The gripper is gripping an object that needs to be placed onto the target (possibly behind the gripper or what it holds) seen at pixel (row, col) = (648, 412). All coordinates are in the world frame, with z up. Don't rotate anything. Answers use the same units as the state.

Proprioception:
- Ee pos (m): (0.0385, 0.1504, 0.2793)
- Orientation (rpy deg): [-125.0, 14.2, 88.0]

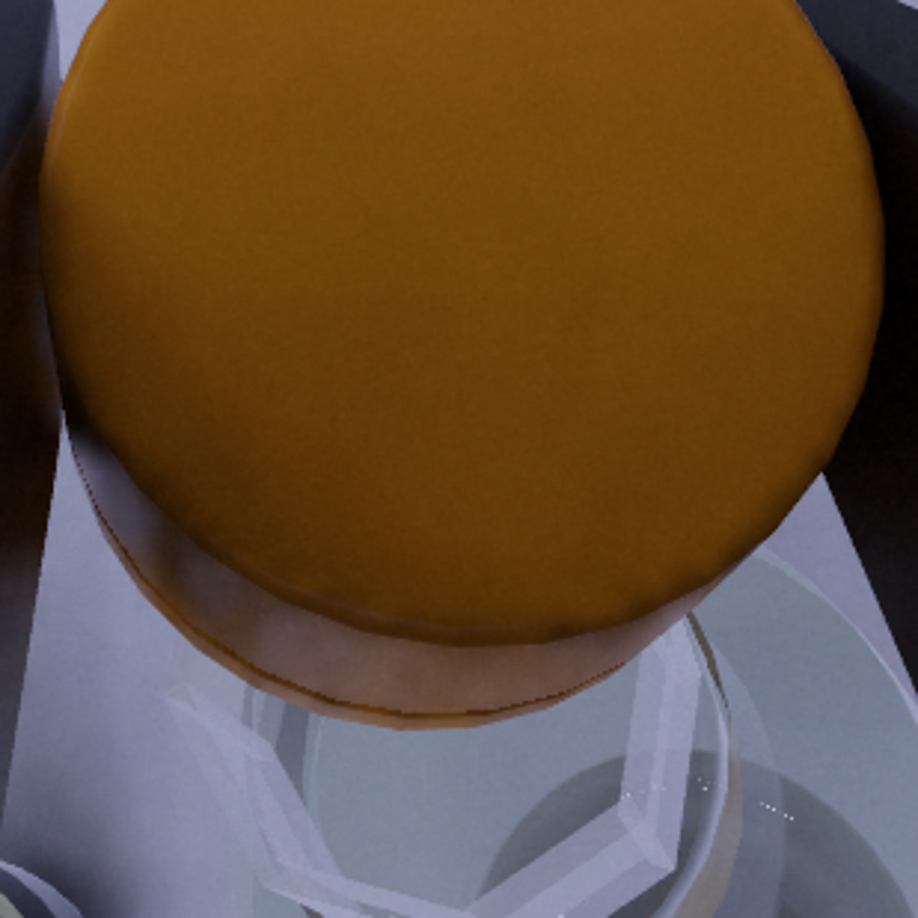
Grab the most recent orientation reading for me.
[-125.0, 14.2, 88.0]
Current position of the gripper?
(0.0385, 0.1504, 0.2793)
